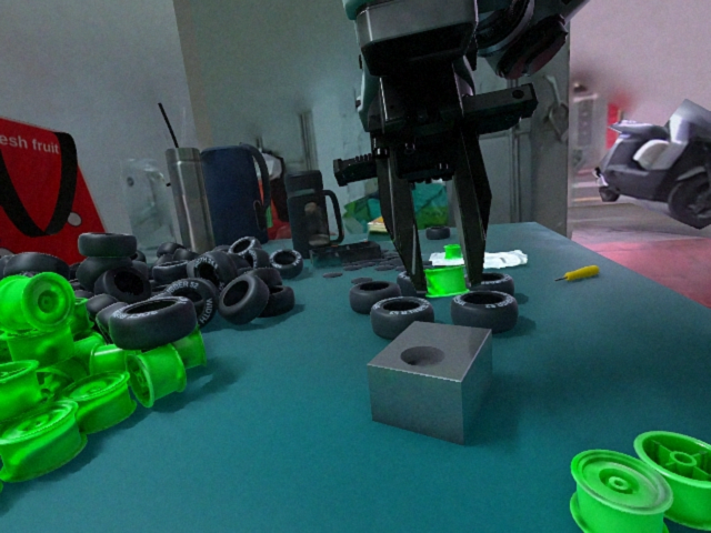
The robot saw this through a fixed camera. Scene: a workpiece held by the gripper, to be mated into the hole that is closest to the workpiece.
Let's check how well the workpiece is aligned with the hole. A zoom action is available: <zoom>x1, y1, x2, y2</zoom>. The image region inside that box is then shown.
<zoom>340, 210, 540, 410</zoom>
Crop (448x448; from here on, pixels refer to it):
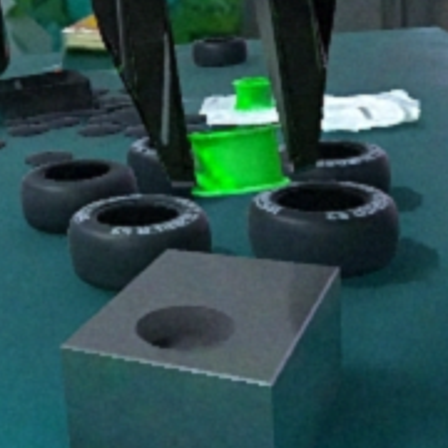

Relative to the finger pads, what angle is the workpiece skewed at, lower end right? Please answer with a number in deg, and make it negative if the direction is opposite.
0
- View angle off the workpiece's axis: 84 degrees
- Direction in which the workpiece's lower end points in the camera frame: [0.14, 0.99, 0.00]
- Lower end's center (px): (240, 187)
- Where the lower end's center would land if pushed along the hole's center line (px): (247, 324)
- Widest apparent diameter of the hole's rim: 100 px
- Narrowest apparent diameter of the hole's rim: 44 px
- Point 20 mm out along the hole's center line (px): (179, 240)

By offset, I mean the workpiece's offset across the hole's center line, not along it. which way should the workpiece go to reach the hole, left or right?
left

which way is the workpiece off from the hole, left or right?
right
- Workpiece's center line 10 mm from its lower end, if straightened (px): (237, 141)

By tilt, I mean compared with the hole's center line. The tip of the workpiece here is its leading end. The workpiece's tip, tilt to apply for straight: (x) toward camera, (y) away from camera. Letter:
y

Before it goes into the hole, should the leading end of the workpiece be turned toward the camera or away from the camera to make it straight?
away
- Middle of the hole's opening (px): (184, 326)
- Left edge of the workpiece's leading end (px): (191, 193)
